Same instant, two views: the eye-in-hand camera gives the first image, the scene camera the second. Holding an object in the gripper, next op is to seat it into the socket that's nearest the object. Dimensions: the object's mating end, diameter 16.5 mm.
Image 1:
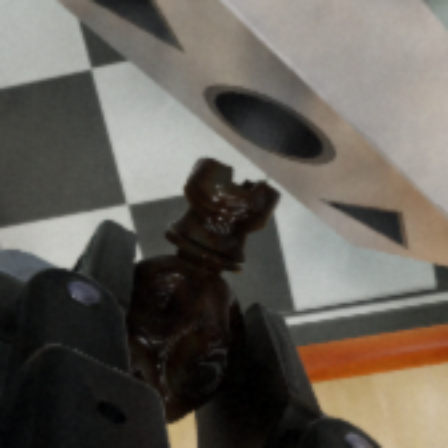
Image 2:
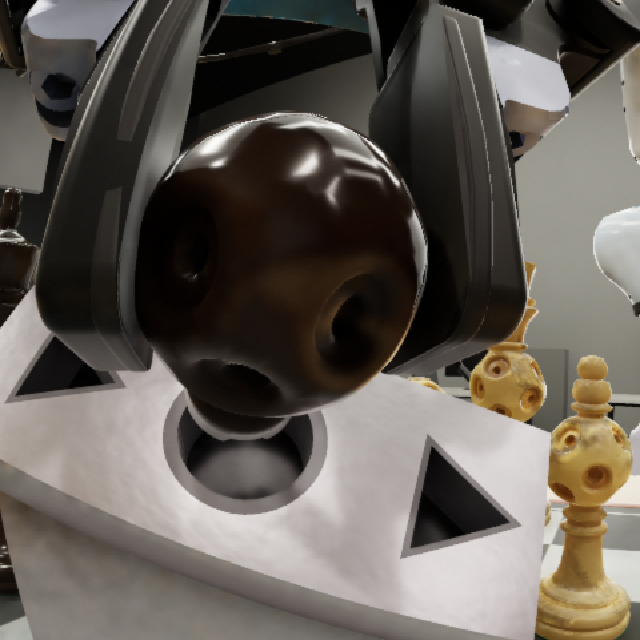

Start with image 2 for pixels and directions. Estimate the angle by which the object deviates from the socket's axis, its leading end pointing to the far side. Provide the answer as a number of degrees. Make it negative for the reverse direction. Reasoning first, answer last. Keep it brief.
If it were straight, the object would be seen about 32° from end-on
It's seen about 22° from end-on
Its rear end leans 32 - 22 = 10° to the near side, so its leading end points to the far side
Answer: 10
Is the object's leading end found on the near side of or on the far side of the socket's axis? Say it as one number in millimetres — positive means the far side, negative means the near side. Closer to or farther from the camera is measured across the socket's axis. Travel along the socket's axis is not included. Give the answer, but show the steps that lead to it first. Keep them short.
Image 2: leading end at x=240, y=389, socket at x=245, y=433
Image 1: leading end at x=240, y=173, socket at x=267, y=126
Let g be the gap along the axis, d the offset away from image 2's camera, and s the offset to the right in image 2
s ≈ -0.9 mm
In image 2 it looks 6.2 mm out along the axis: 0.45 g + 0.89 d + 0.01 s = 6.2
In image 1 it looks 9.6 mm out along the axis: 0.94 g - 0.33 d + 0.09 s = 9.6
Solving: g = 10.8 mm, d = 1.5 mm
Answer: 1.5
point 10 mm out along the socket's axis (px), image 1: x=244, y=172
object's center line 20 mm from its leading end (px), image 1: x=193, y=279
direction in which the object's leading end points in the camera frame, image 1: [0.42, -0.89, 0.18]
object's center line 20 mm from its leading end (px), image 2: x=262, y=319
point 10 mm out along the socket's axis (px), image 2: x=246, y=401
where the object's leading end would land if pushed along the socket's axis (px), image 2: x=240, y=425
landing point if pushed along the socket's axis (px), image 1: x=266, y=122
